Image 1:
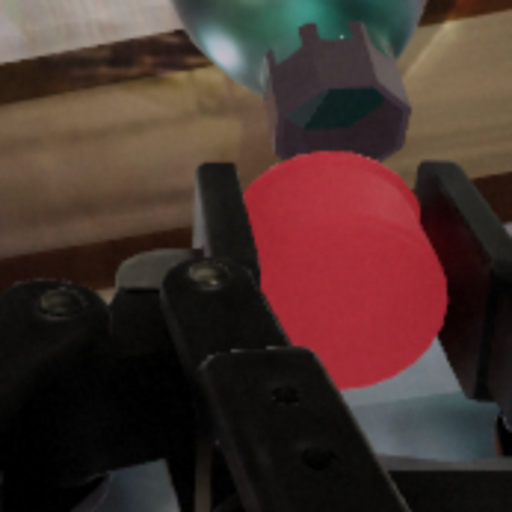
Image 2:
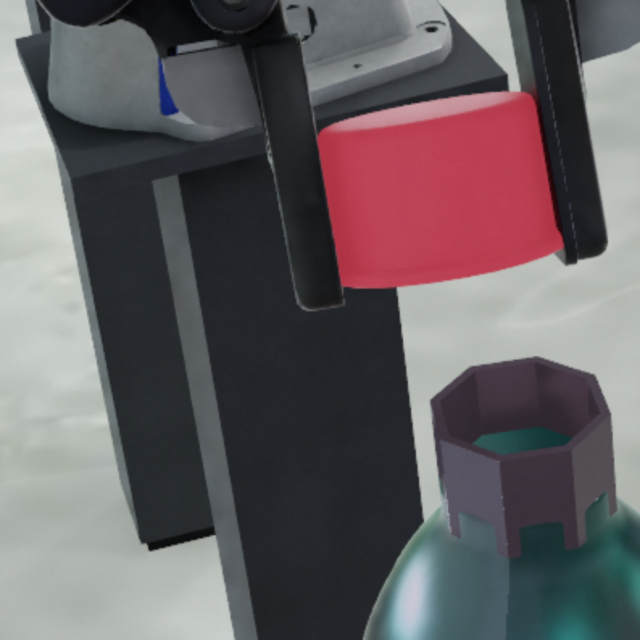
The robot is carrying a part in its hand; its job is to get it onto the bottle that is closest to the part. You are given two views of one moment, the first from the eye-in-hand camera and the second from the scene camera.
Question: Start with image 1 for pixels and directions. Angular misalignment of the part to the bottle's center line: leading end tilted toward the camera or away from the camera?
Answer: away
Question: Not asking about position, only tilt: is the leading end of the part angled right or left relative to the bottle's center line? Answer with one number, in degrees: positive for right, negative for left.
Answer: -4
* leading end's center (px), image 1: (323, 240)
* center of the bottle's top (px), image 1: (341, 132)
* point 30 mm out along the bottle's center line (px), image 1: (375, 259)
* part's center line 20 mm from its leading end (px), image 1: (346, 307)
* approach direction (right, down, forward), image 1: [-0.04, -0.69, 0.72]
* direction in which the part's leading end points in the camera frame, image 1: [0.01, -0.39, 0.92]
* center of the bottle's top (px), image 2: (517, 406)
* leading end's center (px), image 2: (449, 260)
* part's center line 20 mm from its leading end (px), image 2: (424, 117)
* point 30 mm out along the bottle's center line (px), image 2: (503, 224)
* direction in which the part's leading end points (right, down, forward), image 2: [0.19, 0.97, 0.13]
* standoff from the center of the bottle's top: 25.6 mm
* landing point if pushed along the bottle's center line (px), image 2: (463, 413)
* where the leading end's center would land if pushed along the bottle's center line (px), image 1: (299, 133)
